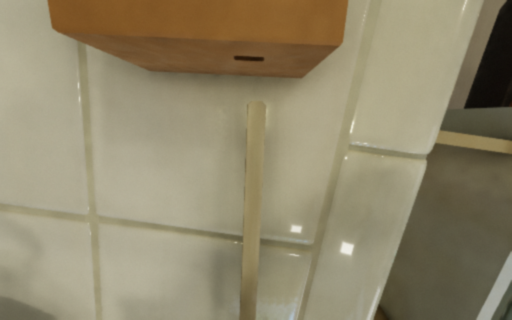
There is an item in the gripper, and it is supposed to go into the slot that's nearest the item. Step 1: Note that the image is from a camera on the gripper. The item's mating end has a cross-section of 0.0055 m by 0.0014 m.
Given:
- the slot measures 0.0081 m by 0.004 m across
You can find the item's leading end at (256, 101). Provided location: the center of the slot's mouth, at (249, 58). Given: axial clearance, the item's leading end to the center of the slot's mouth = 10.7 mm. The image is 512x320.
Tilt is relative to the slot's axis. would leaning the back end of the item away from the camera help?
yes
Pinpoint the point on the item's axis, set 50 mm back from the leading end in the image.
(248, 265)
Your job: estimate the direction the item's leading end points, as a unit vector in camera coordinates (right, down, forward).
[0.05, -0.99, -0.14]
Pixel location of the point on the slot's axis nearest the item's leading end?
(247, 100)
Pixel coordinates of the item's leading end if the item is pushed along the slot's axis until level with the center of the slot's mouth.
(258, 59)
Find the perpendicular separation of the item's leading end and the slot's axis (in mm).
2.6 mm
